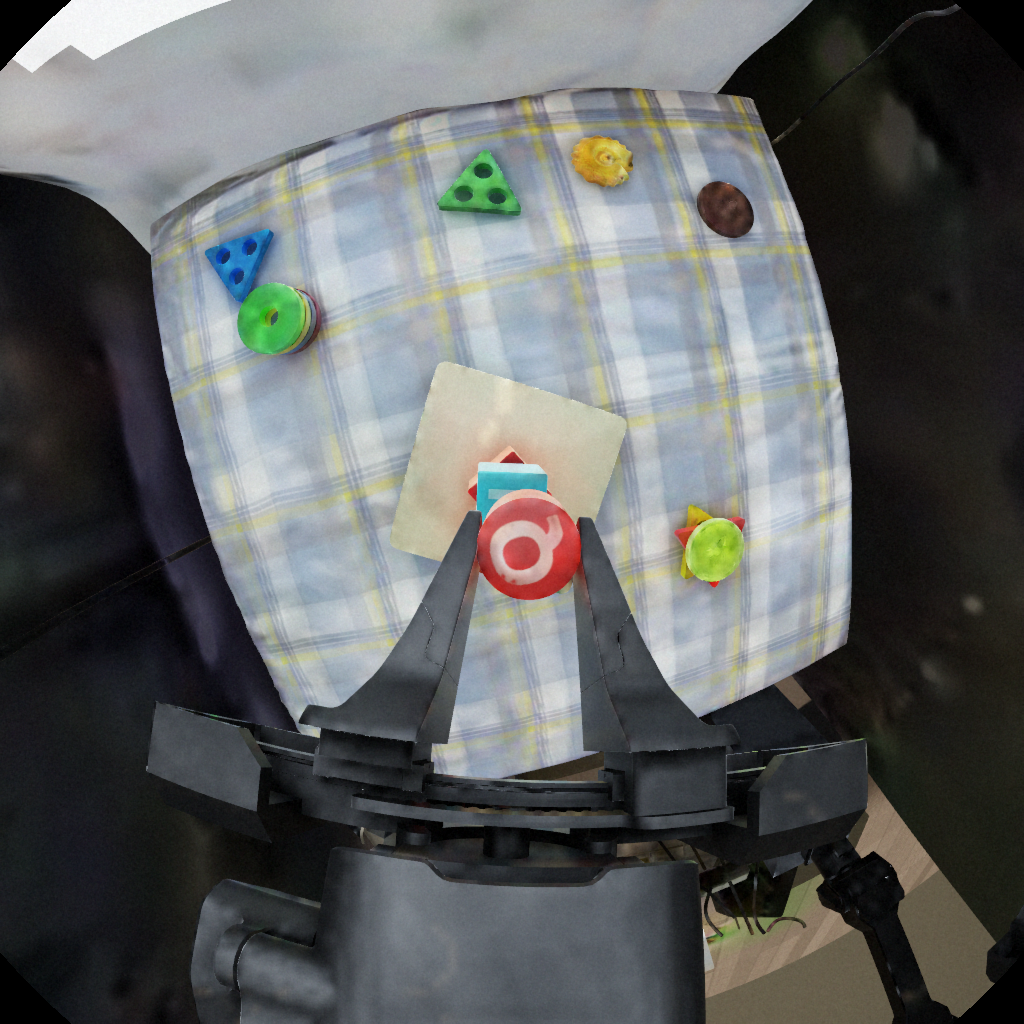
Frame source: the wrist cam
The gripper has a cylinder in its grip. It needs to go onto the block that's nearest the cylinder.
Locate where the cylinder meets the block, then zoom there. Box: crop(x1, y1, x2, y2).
crop(400, 450, 600, 650)
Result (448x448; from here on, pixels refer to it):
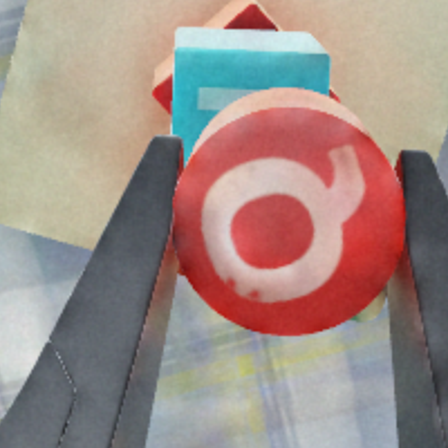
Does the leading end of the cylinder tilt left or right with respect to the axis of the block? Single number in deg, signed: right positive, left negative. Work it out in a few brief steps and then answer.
Leading end at (285, 185)
20 mm back along its center line: (287, 212)
If it were straight, that would be at (299, 225)
The difference has a component of 11.5 px left
At about 7.31 px/mm, that's 11.5 / 7.31 = 1.6 mm
Its back end leans asin(1.6 / 20) = 5° that way, so its leading end points right
Final answer: 5
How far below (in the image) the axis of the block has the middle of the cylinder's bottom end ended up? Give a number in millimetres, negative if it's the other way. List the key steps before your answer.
Leading end at (285, 185), block at (249, 128)
Gap along the axis ≈ 32.8 mm
Pushed straight on, it lands at (269, 136)
Its miss has a component of 8.5 px toward the bottom of the picture
Scale that way ≈ 5.27 px/mm
Offset = 8.5 / 5.27 = 1.6 mm
Final answer: 1.6
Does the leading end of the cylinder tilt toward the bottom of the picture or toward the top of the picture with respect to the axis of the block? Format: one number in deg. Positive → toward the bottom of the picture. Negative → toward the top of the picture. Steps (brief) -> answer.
Leading end at (285, 185)
20 mm back along its center line: (287, 212)
If it were straight, that would be at (299, 225)
The difference has a component of 13.1 px toward the top of the picture
At about 6.99 px/mm, that's 13.1 / 6.99 = 1.9 mm
Its back end leans asin(1.9 / 20) = 5° that way, so its leading end points toward the bottom of the picture
Final answer: 5
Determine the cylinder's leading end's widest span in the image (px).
196 px
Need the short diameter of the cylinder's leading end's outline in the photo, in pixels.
191 px
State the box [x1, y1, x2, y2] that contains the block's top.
[167, 46, 333, 207]
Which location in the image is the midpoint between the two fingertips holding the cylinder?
(276, 157)
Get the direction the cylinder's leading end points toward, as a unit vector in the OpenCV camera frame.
[0.02, -0.14, 0.99]
